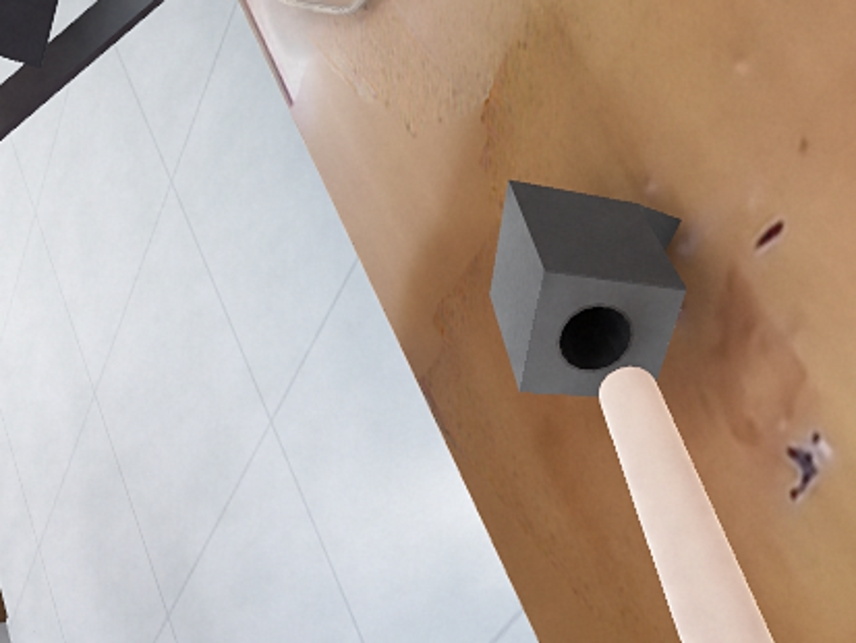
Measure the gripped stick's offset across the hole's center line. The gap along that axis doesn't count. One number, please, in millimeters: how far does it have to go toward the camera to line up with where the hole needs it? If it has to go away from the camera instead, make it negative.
+2.2 mm
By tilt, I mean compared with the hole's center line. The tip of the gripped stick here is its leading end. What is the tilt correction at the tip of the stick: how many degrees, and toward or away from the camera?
10° toward the camera
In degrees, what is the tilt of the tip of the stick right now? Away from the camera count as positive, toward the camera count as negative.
+10°
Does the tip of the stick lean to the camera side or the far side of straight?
It leans to the far side, by 10°.
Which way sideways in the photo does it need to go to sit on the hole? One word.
left
